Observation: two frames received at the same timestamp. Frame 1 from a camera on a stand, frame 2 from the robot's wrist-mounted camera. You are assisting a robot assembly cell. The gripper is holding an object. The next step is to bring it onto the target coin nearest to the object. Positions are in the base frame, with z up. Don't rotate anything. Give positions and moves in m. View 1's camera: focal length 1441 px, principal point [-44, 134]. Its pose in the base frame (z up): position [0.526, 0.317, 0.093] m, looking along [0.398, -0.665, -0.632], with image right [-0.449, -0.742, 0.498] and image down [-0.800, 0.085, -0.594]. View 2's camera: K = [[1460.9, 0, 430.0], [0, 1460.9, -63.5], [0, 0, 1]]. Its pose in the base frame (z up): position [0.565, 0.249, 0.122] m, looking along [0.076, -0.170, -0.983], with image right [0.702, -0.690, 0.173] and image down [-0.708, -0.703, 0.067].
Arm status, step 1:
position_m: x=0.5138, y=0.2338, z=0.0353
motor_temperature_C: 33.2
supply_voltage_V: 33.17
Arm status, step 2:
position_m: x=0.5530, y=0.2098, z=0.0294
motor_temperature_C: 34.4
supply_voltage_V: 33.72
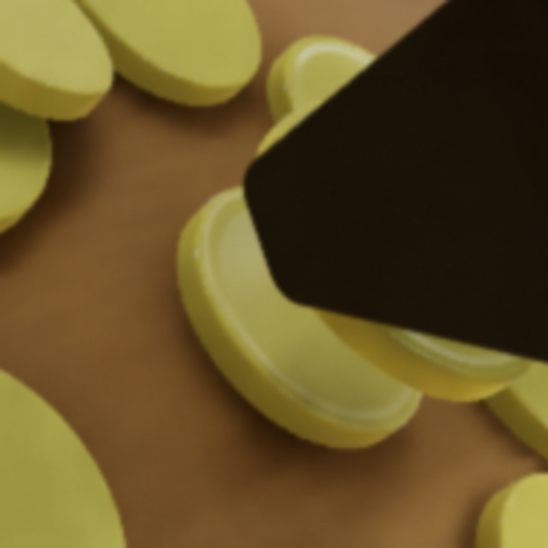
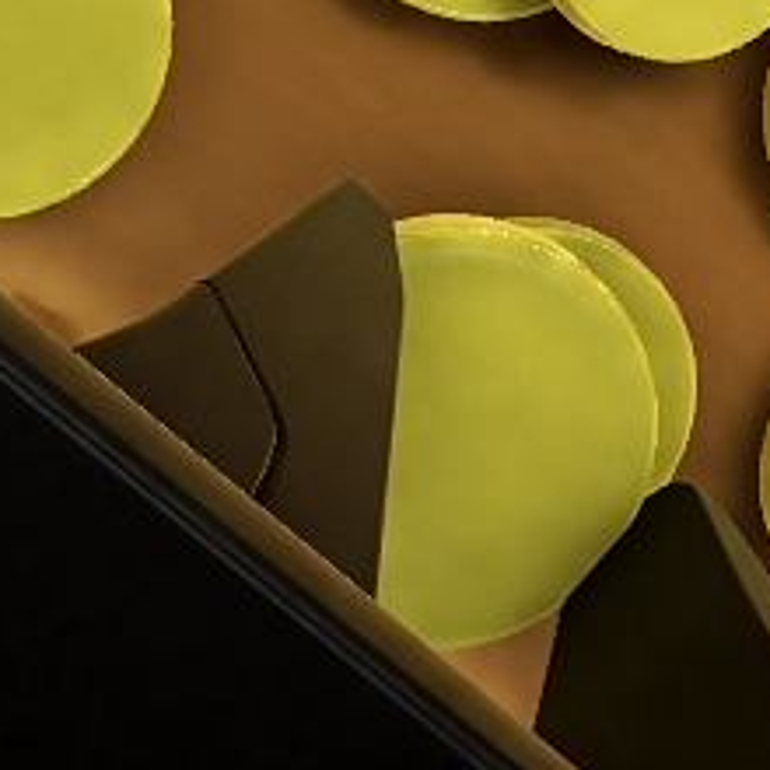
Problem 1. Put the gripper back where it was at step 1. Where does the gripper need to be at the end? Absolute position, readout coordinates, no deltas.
x=0.5138, y=0.2338, z=0.0353

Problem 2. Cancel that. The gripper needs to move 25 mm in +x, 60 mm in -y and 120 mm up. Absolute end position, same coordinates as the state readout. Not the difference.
x=0.5780, y=0.1498, z=0.1494
